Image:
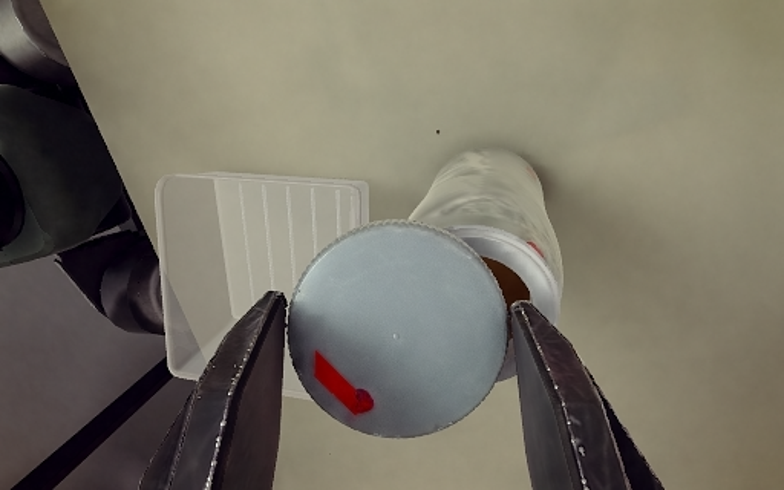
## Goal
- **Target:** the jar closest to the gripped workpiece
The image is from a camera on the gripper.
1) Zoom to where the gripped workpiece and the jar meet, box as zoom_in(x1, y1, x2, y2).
zoom_in(190, 10, 670, 490)
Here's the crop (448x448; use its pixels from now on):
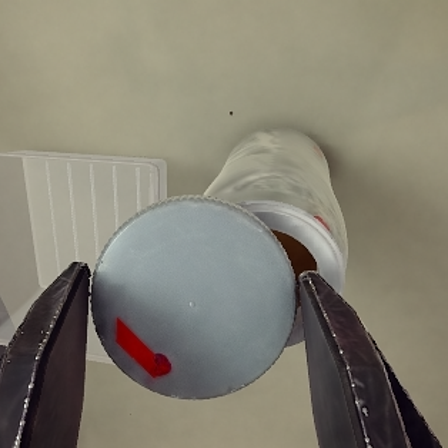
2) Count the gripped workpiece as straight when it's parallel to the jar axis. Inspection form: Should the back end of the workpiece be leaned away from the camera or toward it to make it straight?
The back end should be leaned 16° away from the camera.
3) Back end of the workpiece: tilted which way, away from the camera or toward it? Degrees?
Toward the camera, 16°
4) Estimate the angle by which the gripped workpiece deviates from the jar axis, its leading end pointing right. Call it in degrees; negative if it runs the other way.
-6
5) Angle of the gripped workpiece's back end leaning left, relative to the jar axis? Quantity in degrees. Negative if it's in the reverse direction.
-6
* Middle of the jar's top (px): (258, 284)
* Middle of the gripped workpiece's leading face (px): (193, 292)
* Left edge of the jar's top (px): (181, 261)
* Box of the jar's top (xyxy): [181, 210, 341, 351]
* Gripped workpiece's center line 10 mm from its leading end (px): (192, 305)
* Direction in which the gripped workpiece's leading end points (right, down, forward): [0.05, -0.12, 0.99]
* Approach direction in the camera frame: [0.23, -0.35, 0.91]
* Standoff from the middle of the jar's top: 11 mm
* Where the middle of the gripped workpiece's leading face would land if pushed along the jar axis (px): (202, 273)
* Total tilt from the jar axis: 18°
